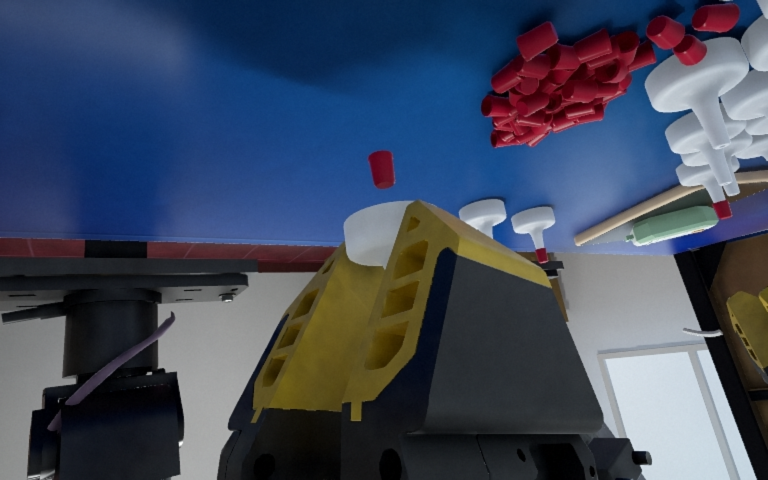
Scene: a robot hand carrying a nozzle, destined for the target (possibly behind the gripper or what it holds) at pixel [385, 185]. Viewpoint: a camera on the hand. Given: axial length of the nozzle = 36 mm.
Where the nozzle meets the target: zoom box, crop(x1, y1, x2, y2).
crop(330, 120, 500, 290)
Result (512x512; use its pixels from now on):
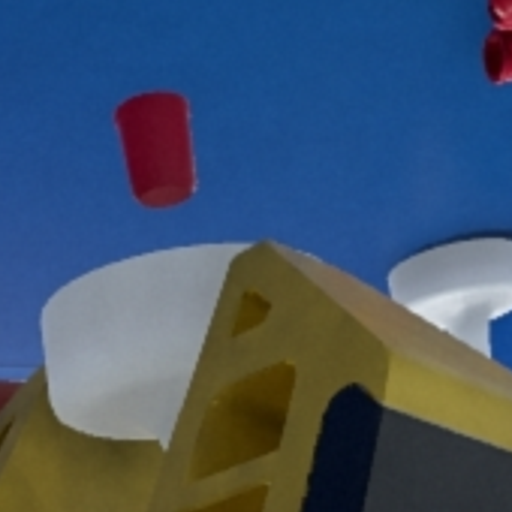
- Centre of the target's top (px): (165, 197)
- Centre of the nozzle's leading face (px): (187, 302)
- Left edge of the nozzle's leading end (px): (42, 324)
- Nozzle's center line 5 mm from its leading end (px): (193, 345)
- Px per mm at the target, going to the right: 9.2
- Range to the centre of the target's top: 13.9 cm
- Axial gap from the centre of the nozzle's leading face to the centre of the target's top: 10.7 mm
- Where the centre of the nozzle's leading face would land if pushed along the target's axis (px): (172, 211)
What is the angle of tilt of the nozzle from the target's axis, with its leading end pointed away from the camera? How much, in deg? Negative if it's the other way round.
1.6
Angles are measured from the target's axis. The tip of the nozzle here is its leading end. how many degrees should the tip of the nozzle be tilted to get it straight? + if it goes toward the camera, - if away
+1.6°
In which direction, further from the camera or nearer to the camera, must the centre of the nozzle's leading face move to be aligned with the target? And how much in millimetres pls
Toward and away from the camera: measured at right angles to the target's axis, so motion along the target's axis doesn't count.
4.5 mm nearer
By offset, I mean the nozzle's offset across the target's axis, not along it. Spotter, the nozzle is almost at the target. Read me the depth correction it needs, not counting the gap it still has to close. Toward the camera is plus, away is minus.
+4.5 mm
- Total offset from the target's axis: 4.5 mm
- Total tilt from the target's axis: 1.8 deg
